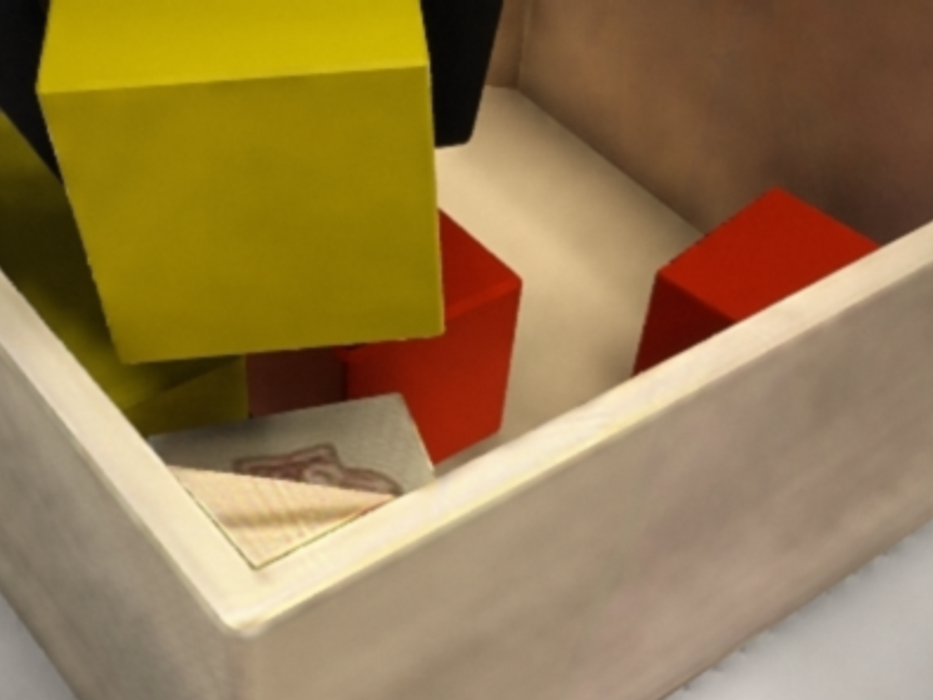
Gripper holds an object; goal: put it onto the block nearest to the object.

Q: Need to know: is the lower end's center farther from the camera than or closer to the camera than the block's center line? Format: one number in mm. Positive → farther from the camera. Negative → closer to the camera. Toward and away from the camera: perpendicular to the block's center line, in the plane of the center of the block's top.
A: +9.9
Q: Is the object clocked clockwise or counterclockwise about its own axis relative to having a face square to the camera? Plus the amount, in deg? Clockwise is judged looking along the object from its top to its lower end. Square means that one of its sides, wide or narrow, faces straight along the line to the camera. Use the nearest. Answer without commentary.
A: Clockwise, 4.7°
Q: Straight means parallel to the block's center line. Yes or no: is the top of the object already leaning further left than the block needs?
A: yes
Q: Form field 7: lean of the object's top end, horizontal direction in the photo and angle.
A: Left, 6.0°
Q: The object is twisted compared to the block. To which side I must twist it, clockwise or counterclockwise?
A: Counterclockwise
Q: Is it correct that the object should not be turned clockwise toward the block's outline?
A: Yes
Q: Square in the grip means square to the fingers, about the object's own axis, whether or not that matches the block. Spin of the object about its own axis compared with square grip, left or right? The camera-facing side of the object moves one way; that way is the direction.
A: Left
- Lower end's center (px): (280, 252)
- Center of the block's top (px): (308, 504)
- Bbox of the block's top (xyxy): [141, 387, 484, 643]
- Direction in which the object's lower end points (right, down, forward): [0.00, 0.63, 0.77]
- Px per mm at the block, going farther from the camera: 7.1
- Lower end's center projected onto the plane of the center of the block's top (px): (287, 437)
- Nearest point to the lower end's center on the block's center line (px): (304, 321)
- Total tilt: 6.2°
